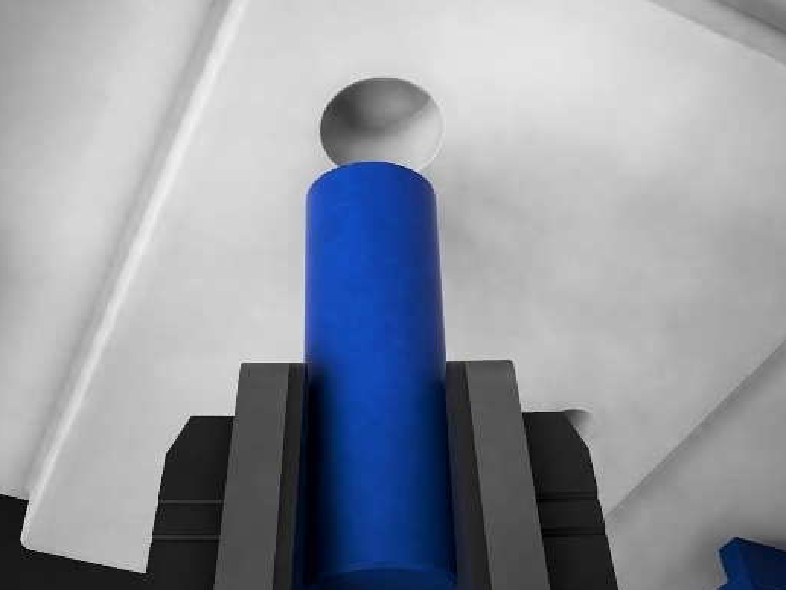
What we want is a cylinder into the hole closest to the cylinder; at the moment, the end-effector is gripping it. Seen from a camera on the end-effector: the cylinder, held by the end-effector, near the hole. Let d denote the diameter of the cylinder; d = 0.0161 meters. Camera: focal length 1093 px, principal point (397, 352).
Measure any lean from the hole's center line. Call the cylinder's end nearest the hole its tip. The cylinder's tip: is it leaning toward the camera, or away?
toward
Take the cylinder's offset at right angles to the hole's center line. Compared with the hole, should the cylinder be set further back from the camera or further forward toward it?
Further back
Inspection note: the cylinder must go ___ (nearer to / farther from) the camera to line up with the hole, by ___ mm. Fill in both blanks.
Farther from, 3.5 mm
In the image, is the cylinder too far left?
Yes
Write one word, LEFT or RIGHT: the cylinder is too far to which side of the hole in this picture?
LEFT
